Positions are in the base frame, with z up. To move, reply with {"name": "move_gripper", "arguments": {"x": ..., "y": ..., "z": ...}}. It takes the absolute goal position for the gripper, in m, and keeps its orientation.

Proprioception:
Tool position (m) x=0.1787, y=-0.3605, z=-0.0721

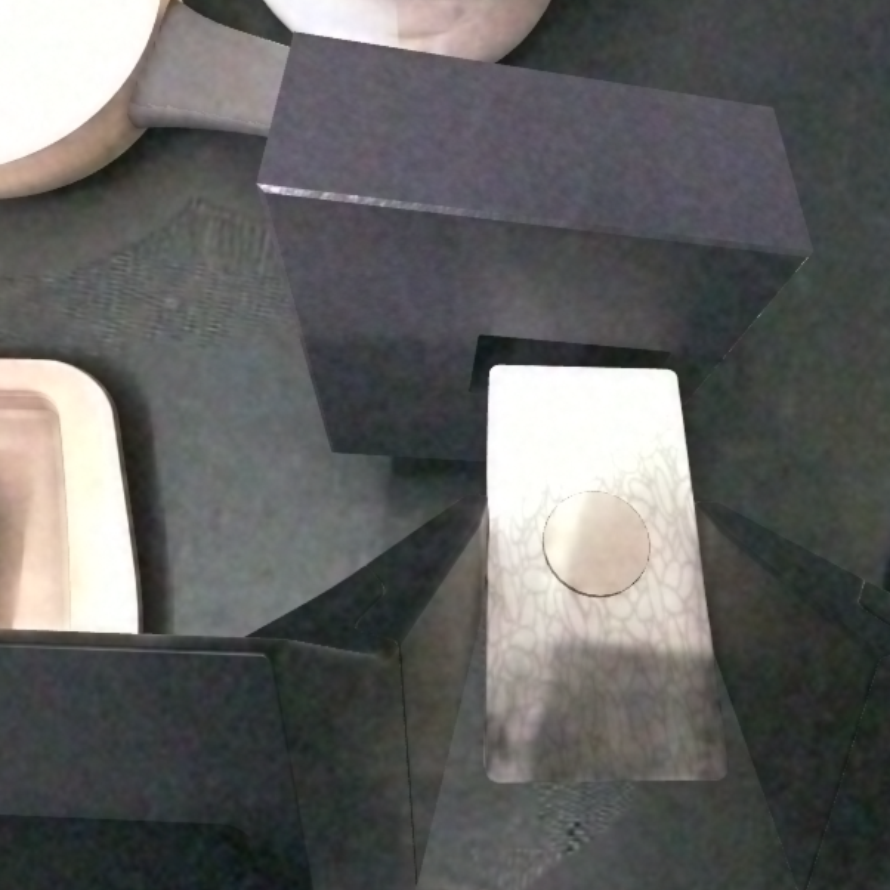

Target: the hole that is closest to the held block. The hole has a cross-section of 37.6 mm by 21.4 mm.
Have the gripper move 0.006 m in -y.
{"name": "move_gripper", "arguments": {"x": 0.1787, "y": -0.3665, "z": -0.0721}}
